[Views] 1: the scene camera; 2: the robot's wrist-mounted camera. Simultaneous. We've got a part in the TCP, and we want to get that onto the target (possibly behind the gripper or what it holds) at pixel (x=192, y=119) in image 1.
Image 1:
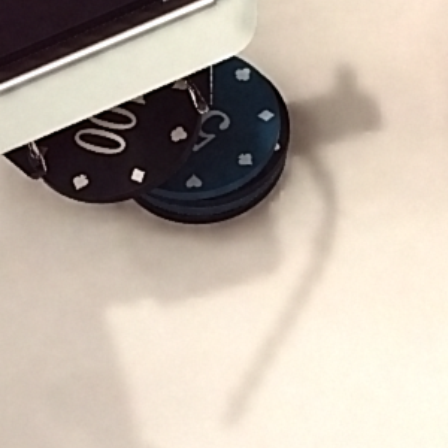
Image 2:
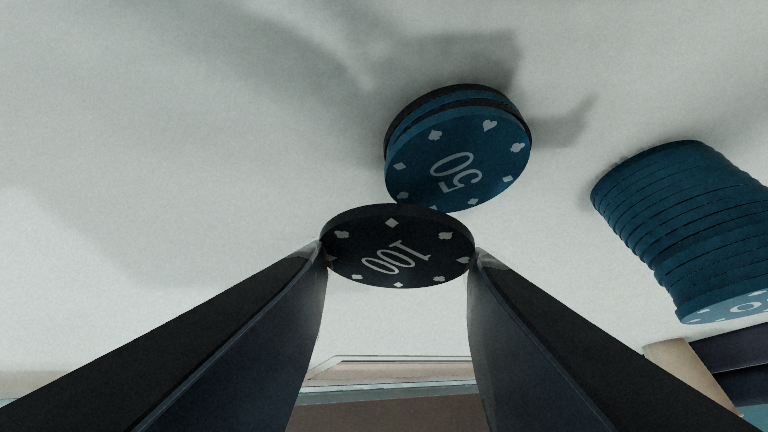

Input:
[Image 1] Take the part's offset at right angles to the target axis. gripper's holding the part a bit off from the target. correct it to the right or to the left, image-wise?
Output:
to the right
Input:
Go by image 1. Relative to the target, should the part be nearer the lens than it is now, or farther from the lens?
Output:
Farther
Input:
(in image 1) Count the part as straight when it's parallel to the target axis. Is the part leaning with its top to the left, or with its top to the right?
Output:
Top to the left
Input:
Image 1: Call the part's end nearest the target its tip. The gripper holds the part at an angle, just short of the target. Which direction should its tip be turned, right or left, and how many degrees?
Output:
Left, 10 degrees
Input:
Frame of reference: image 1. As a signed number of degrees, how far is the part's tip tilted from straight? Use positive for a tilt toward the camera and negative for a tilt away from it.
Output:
-2°
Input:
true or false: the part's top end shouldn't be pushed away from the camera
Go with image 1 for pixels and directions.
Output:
false
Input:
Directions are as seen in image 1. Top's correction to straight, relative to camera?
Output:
2° away from the camera.
